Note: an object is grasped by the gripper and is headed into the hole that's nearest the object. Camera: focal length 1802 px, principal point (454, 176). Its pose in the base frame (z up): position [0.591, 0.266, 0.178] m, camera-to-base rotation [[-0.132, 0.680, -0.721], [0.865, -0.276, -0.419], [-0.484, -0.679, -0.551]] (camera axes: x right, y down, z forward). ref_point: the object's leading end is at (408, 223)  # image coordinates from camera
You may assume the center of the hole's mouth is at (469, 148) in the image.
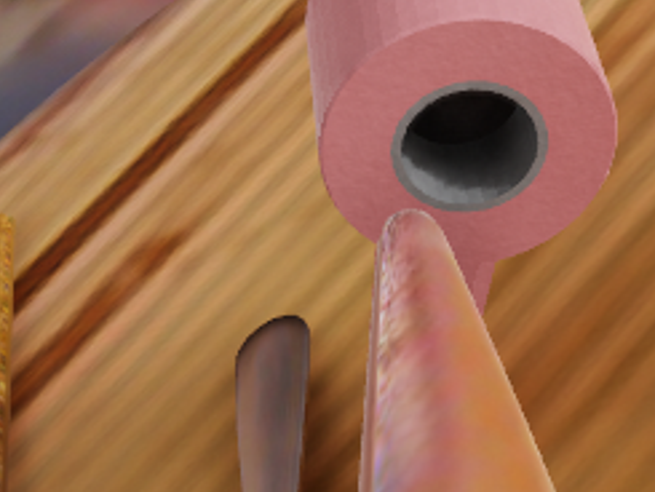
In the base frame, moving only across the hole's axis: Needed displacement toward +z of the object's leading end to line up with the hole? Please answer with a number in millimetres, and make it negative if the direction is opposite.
-2.0
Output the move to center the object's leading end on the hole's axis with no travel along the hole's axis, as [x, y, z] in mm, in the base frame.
[-2.3, 7.6, -2.0]
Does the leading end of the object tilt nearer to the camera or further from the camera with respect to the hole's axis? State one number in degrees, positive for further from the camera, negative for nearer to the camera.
0
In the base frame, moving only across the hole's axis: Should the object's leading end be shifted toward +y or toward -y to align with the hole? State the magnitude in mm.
7.6 mm +y
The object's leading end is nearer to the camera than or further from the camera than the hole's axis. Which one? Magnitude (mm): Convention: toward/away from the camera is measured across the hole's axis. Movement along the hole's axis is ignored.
0.9 mm further
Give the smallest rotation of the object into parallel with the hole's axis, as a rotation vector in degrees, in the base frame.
[0, 0, 0]
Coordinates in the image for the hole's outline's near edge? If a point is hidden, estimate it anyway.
(459, 90)
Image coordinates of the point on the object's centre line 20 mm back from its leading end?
(427, 343)
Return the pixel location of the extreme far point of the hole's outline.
(479, 203)
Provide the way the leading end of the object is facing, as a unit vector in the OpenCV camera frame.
[-0.12, -0.57, 0.82]
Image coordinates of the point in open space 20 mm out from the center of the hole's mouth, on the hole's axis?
(494, 257)
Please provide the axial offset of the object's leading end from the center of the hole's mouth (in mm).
10.2
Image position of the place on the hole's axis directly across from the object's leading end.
(481, 201)
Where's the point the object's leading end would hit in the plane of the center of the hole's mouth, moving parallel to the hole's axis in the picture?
(399, 168)
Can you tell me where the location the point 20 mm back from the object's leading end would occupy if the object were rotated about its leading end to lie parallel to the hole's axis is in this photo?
(428, 344)
